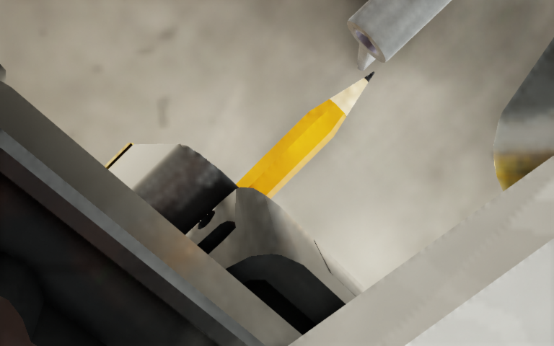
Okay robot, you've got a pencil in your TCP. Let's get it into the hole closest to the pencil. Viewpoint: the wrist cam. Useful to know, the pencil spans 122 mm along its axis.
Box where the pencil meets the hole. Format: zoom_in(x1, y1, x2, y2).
zoom_in(280, 0, 480, 200)
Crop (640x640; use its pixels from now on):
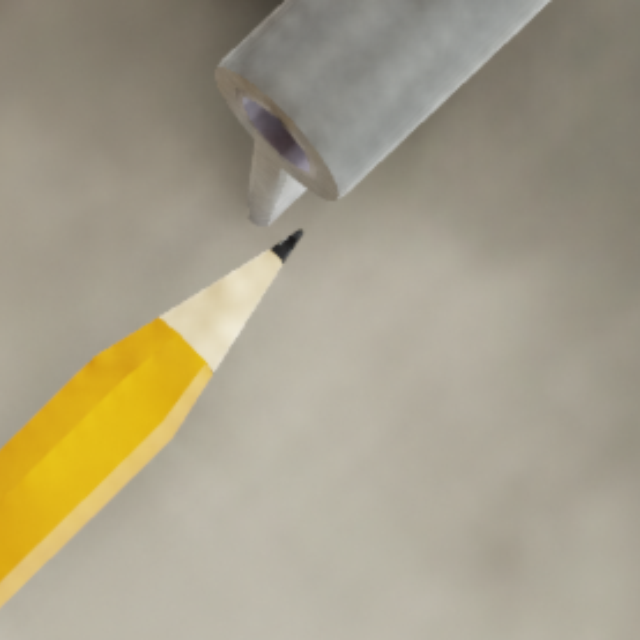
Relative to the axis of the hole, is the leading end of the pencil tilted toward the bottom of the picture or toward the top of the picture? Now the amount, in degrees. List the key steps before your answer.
Leading end at (301, 230)
20 mm back along its center line: (91, 439)
If it were straight, that would be at (86, 434)
The difference has a component of 6.7 px toward the bottom of the picture
At about 14.71 px/mm, that's 6.7 / 14.71 = 0.5 mm
Its tail end leans asin(0.5 / 20) = 1° that way, so its leading end points toward the top of the picture
Answer: Up, 1°
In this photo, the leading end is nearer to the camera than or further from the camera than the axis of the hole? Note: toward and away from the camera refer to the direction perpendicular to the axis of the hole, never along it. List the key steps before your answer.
Leading end at (301, 230), hole at (276, 134)
Gap along the axis ≈ 4.8 mm
Pushed straight in, it lands at (353, 182)
Its miss has a component of 24.5 px nearer to the camera
Scale that way ≈ 3.36 px/mm
Offset = 24.5 / 3.36 = 7.3 mm
Answer: Nearer
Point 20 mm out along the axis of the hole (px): (71, 328)
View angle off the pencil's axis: 79°
